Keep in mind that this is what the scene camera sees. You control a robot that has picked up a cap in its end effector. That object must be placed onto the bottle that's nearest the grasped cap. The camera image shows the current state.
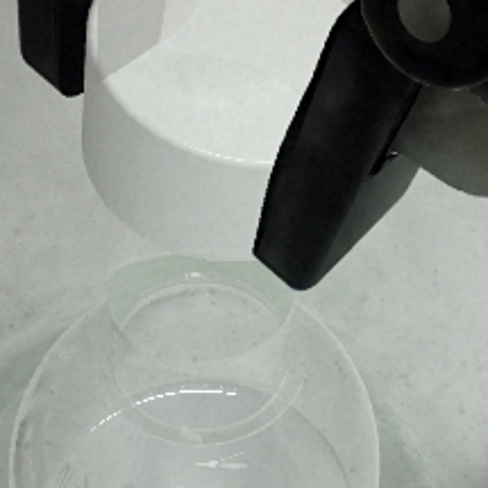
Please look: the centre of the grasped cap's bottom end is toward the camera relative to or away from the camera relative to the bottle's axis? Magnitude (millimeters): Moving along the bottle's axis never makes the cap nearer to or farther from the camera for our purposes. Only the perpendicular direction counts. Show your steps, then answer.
Leading end at (215, 152), bottle at (202, 341)
Gap along the axis ≈ 42.1 mm
Pushed straight on, it lands at (210, 332)
Its miss has a component of 9.5 px away from the camera
Scale that way ≈ 5.63 px/mm
Offset = 9.5 / 5.63 = 1.7 mm
So: Away, 1.7 mm
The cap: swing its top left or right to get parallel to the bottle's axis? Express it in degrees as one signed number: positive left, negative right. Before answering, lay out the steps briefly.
Leading end at (215, 152)
10 mm back along its center line: (229, 95)
If it were straight, that would be at (217, 91)
The difference has a component of 12.3 px right
At about 9.48 px/mm, that's 12.3 / 9.48 = 1.3 mm
Its top leans asin(1.3 / 10) = 7° that way, so its leading end points left
So: 7
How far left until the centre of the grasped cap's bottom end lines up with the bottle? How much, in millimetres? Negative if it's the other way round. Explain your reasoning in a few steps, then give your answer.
Leading end at (215, 152), bottle at (202, 341)
Gap along the axis ≈ 42.1 mm
Pushed straight on, it lands at (210, 332)
Its miss has a component of 7.8 px right
Scale that way ≈ 6.61 px/mm
Offset = 7.8 / 6.61 = 1.2 mm
So: 1.2
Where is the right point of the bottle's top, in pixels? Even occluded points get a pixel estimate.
(310, 343)
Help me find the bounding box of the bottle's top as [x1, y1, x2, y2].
[89, 253, 309, 440]
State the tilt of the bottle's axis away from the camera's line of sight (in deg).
29 degrees
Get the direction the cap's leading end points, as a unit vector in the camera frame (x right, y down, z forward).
[-0.31, 0.45, 0.84]
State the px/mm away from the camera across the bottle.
5.7
